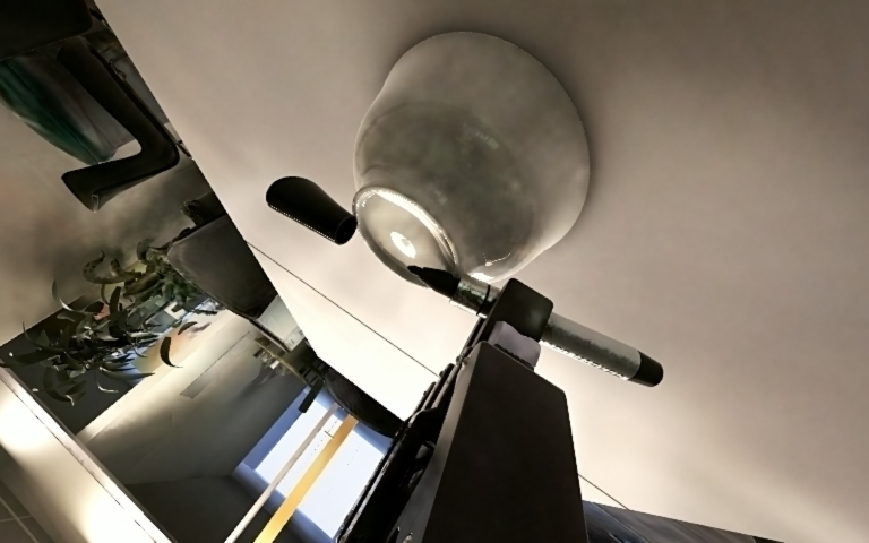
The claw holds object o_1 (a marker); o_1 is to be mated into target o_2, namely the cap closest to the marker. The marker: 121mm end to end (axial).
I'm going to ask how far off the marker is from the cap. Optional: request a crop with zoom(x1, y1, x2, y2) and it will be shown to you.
zoom(300, 160, 470, 330)
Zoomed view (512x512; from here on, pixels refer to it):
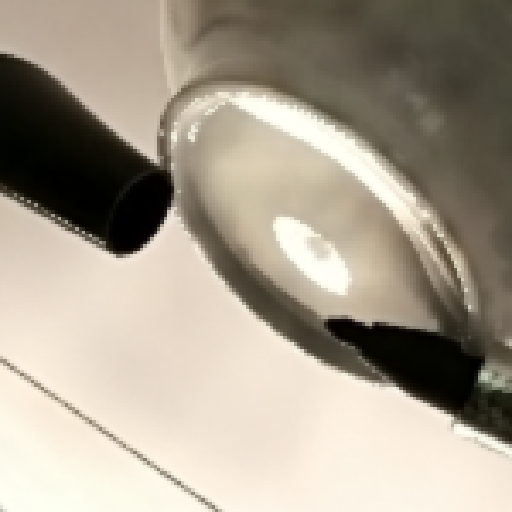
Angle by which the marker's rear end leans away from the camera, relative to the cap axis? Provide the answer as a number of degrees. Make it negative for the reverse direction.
+11
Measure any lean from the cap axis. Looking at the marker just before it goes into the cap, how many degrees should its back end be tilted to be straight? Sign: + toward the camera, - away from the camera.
+11°
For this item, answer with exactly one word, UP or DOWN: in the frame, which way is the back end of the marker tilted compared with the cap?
UP
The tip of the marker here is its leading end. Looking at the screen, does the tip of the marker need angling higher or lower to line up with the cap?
Higher
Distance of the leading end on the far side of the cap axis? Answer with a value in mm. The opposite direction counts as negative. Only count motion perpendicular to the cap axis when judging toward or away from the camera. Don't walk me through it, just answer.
+3.3
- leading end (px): (324, 321)
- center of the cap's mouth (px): (140, 212)
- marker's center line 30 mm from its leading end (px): (508, 401)
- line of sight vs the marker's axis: 85 degrees
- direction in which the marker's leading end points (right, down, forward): [-0.92, -0.40, 0.00]
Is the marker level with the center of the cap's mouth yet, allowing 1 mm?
no
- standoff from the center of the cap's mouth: 33.2 mm
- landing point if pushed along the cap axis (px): (149, 218)
